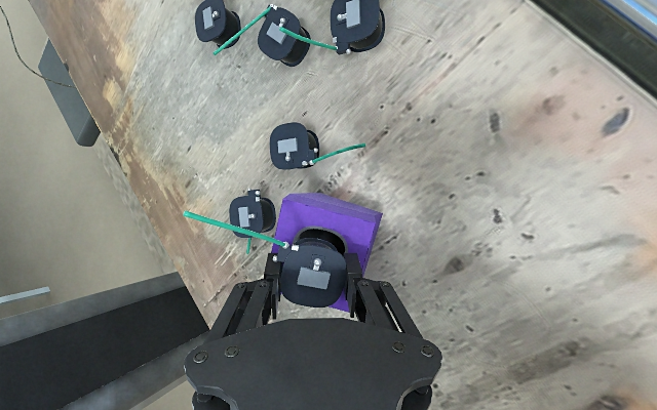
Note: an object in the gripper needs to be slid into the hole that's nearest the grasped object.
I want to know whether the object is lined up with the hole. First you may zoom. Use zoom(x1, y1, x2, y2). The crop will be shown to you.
zoom(240, 200, 380, 340)
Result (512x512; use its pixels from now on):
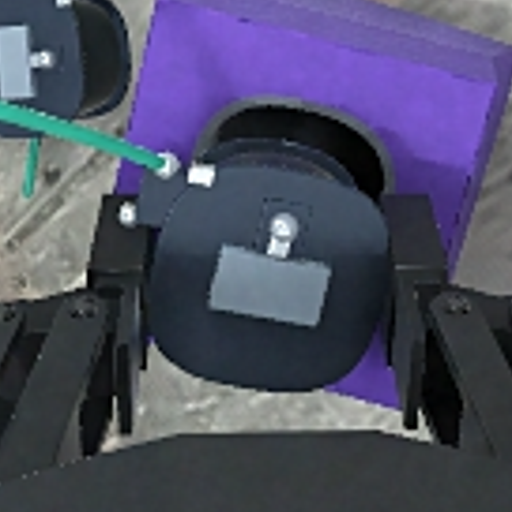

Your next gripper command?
Swing the object's back end 9° left and 4° away from the camera, pivoting on its leading end. Shift the object 2 mm right and 4 mm towards the camera. Then slide it straight in.

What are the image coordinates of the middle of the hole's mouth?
(287, 198)

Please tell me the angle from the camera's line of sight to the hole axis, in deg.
22

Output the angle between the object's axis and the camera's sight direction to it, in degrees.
22

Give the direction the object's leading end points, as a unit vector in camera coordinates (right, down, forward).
[-0.08, -0.19, 0.98]

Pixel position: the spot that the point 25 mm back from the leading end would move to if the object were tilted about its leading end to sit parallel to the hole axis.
(240, 294)

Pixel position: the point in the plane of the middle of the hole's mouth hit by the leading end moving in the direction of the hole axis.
(270, 216)
